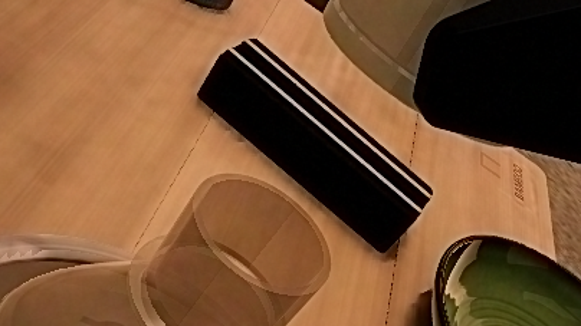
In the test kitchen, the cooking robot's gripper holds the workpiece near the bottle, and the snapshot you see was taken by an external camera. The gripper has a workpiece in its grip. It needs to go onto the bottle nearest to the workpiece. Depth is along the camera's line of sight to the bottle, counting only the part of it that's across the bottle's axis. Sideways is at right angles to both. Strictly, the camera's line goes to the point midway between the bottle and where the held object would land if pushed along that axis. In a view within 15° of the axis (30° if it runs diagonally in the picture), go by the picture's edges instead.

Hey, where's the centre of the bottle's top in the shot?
[264, 231]
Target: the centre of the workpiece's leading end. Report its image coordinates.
[423, 75]
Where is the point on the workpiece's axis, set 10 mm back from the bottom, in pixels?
[468, 9]
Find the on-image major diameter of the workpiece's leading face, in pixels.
238 px
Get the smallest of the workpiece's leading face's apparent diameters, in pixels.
65 px
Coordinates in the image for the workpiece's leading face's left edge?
[325, 9]
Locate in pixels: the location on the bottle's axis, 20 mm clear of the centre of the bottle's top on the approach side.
[336, 138]
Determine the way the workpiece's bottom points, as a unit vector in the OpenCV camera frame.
[-0.45, 0.68, 0.58]
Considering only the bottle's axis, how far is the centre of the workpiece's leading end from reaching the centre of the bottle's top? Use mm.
31.8 mm
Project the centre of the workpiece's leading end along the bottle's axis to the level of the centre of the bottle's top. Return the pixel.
[300, 226]
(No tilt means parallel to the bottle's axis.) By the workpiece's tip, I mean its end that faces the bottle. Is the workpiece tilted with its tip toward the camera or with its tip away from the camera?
It's tilted 5° with its tip toward the camera.
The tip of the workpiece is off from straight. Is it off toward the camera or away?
toward
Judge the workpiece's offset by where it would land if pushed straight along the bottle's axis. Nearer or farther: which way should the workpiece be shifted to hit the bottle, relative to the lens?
Nearer
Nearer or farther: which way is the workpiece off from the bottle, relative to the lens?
Farther
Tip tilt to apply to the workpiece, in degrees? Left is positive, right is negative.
+5°
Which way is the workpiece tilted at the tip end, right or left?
Right
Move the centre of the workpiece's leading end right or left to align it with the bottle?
left
